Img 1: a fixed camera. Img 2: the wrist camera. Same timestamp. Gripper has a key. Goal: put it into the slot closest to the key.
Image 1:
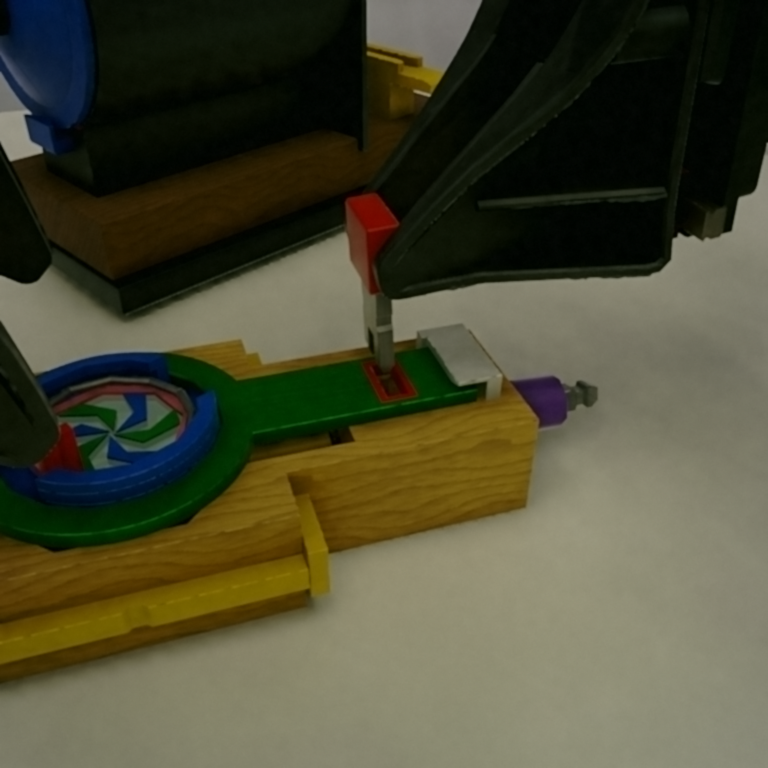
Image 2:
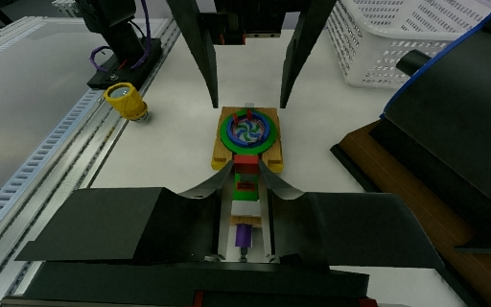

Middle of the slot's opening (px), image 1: (388, 378)
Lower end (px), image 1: (380, 361)
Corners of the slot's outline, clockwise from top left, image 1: (370, 365), (389, 362), (407, 392), (387, 396)
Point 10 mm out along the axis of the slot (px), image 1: (388, 352)
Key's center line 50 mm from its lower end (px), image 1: (372, 217)
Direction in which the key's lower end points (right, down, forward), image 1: [0.04, 0.79, 0.61]
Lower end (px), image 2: (247, 182)
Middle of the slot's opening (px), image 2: (245, 186)
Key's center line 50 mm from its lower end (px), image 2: (246, 160)
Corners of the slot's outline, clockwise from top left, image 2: (238, 183), (253, 183), (253, 189), (238, 188)
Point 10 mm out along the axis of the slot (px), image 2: (245, 183)
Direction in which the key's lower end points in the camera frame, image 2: [0.03, 0.56, 0.83]
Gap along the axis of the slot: 6.1 mm
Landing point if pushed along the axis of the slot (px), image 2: (247, 184)
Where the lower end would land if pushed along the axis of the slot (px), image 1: (380, 377)
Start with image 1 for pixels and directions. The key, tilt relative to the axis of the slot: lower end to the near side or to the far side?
Far side
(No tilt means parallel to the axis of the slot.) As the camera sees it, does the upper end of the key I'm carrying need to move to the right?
Yes
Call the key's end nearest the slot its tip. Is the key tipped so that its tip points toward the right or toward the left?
Its tip points toward the right.
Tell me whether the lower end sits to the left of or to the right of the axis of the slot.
Left
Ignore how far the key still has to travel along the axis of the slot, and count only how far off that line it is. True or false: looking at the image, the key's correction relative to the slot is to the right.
True
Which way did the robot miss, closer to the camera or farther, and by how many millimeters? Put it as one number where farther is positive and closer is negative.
+1.0 mm
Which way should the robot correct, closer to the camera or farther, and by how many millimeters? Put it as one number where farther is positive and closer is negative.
-1.0 mm
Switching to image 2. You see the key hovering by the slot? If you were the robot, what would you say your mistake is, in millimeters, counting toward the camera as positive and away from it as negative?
-2.3 mm
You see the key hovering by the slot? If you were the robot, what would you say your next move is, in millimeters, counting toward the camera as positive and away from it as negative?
+2.3 mm
